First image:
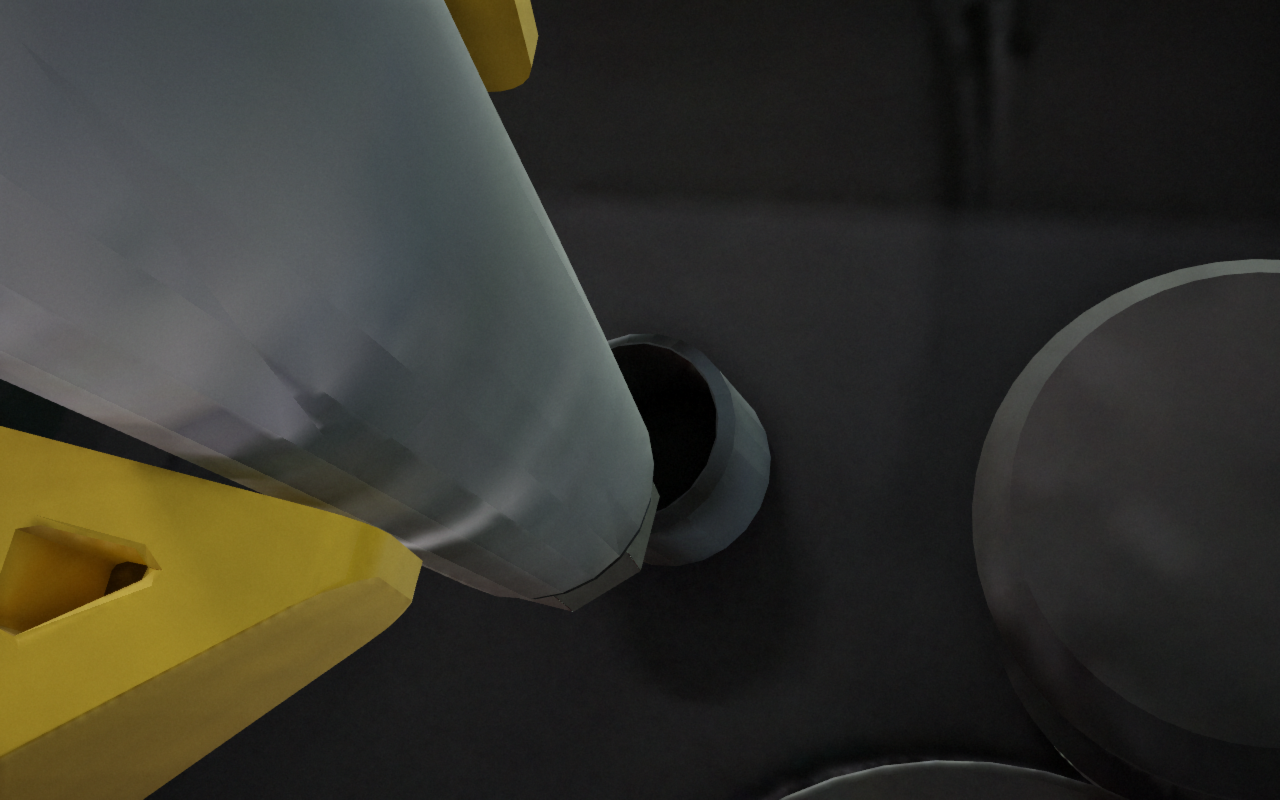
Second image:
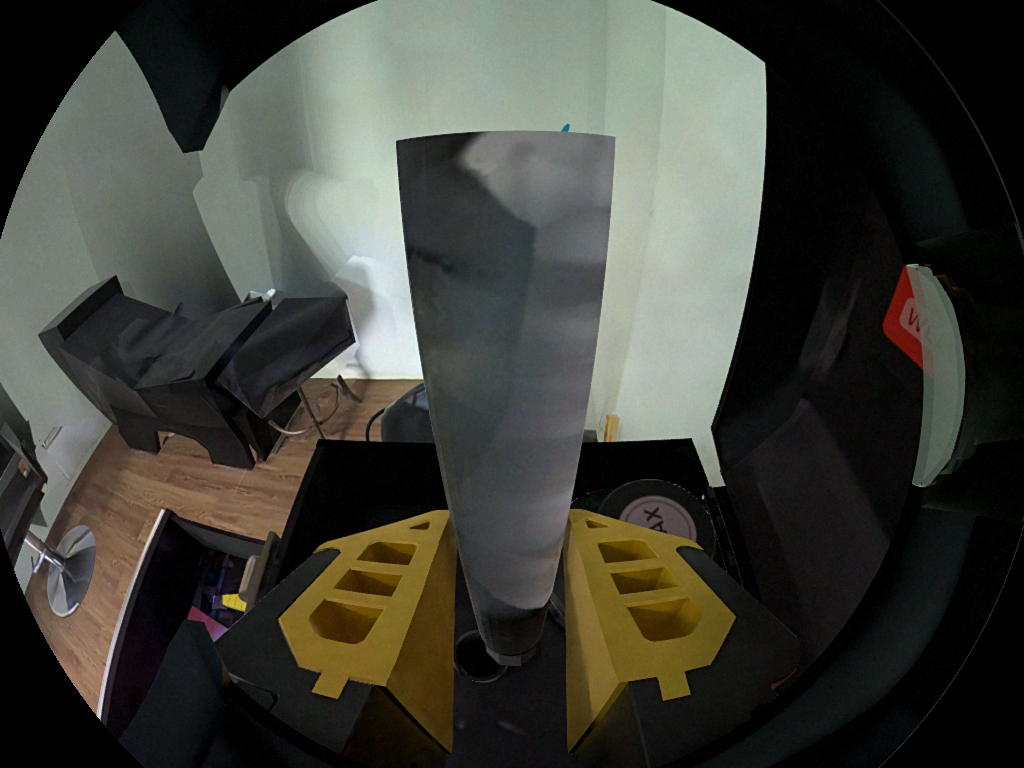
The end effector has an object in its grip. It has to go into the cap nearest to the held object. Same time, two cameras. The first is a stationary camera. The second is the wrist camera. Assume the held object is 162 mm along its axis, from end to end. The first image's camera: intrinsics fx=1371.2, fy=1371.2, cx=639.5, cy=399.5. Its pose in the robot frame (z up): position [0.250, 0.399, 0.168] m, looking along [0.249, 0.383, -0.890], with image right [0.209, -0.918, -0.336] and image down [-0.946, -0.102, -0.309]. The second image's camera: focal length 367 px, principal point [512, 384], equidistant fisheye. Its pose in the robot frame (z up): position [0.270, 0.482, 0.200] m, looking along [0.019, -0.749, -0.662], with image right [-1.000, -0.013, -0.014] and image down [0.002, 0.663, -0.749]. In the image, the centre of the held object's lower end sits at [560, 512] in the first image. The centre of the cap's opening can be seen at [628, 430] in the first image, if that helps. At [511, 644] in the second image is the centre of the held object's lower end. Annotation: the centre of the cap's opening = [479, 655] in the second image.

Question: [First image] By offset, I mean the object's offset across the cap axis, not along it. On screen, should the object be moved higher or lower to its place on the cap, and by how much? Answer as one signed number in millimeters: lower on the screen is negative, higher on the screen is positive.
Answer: +15 mm
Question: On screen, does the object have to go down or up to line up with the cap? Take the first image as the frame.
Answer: Up
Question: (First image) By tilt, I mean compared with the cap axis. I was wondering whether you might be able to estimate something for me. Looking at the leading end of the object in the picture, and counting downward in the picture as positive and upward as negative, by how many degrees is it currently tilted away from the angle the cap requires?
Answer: -3°
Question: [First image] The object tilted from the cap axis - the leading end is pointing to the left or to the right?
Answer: left
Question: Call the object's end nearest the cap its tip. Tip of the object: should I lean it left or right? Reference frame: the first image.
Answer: Right.
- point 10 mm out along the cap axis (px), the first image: [598, 404]
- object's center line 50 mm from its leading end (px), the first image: [443, 372]
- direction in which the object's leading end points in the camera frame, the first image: [0.11, 0.27, 0.96]
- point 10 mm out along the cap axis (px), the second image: [477, 652]
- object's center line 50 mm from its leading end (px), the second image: [510, 586]
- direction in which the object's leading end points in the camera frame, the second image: [0.01, 0.89, 0.46]
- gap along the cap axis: 19 mm
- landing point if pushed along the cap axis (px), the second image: [512, 650]
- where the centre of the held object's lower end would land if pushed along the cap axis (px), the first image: [625, 551]
